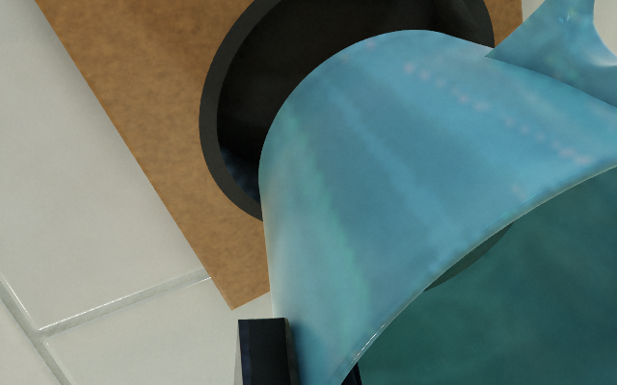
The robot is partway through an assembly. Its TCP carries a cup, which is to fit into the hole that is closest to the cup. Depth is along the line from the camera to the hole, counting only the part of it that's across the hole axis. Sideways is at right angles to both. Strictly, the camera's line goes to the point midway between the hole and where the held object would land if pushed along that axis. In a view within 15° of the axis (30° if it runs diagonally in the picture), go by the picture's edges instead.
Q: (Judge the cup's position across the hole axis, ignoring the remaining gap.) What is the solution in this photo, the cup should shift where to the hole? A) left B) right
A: B
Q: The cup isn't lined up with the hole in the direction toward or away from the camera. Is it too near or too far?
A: Too far
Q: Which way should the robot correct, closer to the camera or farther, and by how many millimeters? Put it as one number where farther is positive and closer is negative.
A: -0.8 mm
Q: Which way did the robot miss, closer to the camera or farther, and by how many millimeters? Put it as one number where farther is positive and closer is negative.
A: +0.8 mm
